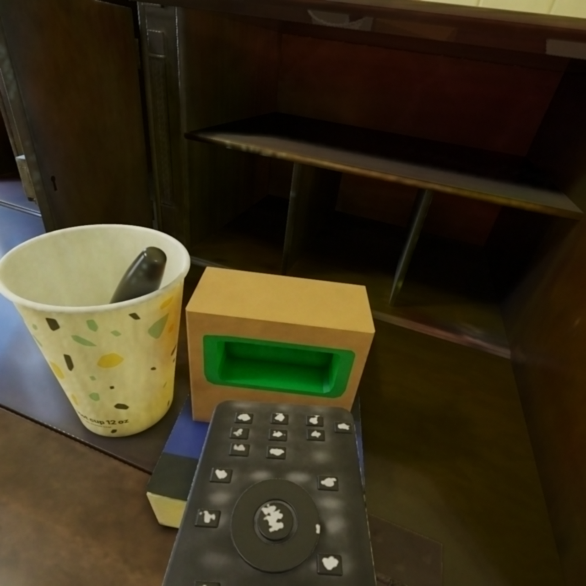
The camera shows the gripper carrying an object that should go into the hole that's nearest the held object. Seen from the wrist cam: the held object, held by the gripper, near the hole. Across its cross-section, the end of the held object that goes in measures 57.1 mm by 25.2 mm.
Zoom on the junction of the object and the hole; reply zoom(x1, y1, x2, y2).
zoom(180, 246, 520, 586)
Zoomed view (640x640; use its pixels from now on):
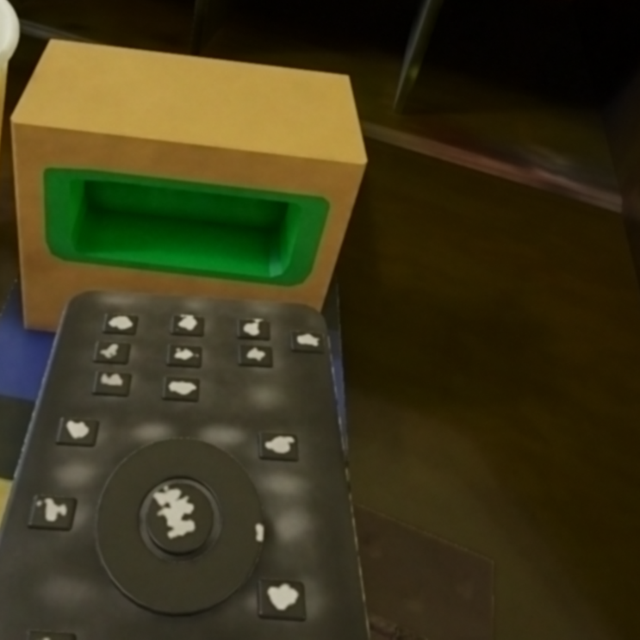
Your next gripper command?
Swing the object's rear end 4 deg further from the camera, pivoting on its leading end. Turn it 4 deg clockwise, as seen from its rear end. Shift the object 5.7 mm to the left. Then push it straight in.
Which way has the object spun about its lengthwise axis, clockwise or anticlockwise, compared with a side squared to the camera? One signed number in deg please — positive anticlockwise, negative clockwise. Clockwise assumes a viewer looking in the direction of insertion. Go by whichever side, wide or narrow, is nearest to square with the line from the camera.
1
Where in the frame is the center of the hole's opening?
(182, 229)
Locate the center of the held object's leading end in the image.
(195, 329)
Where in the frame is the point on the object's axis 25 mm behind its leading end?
(187, 430)
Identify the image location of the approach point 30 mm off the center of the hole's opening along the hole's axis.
(171, 323)
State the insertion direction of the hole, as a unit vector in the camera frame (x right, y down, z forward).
[0.05, -0.55, 0.83]
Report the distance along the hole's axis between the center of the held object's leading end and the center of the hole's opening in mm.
30.9 mm
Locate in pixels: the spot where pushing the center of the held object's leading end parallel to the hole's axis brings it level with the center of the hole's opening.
(203, 232)
